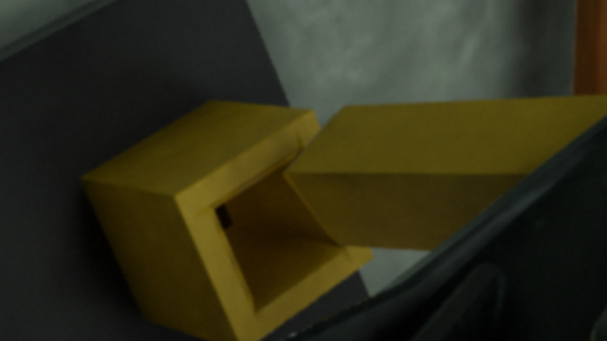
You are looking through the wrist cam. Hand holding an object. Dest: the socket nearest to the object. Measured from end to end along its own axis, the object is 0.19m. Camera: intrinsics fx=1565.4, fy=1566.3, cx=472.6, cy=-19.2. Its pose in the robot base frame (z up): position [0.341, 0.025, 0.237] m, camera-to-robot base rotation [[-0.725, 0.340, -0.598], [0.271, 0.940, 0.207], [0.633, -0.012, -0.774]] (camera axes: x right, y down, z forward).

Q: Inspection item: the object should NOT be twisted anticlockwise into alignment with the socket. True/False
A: True

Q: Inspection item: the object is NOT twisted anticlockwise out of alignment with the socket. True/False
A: False

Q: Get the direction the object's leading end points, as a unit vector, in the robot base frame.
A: [0.09, 0.04, -0.99]

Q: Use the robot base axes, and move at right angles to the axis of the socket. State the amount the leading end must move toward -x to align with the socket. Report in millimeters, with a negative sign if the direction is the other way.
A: -3.8

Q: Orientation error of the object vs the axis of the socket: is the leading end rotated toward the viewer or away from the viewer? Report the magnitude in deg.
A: toward, 3°

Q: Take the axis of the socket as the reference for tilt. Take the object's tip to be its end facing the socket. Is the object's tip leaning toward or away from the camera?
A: It's leaning toward the camera.

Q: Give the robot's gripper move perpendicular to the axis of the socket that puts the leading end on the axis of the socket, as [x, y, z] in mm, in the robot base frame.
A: [3.8, 8.0, 0.0]

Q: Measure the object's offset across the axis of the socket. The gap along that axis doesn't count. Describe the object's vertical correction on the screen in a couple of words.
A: Move it down

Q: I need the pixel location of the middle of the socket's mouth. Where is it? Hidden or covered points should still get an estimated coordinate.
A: x=279, y=228

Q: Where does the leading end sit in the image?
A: x=330, y=175

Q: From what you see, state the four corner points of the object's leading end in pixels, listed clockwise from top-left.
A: x=332, y=110, x=380, y=176, x=328, y=241, x=277, y=173

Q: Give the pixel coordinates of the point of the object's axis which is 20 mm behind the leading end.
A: x=424, y=176

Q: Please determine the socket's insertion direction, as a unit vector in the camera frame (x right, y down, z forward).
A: [-0.63, 0.01, 0.77]

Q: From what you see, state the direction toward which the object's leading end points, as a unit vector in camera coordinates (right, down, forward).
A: [-0.69, 0.08, 0.72]

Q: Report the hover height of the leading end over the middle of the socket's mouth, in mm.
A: 12.2 mm

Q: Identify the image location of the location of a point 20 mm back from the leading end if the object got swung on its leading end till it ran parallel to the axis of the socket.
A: x=416, y=188

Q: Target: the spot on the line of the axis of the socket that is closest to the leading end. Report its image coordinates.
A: x=325, y=238

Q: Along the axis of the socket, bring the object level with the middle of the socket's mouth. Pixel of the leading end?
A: x=283, y=168
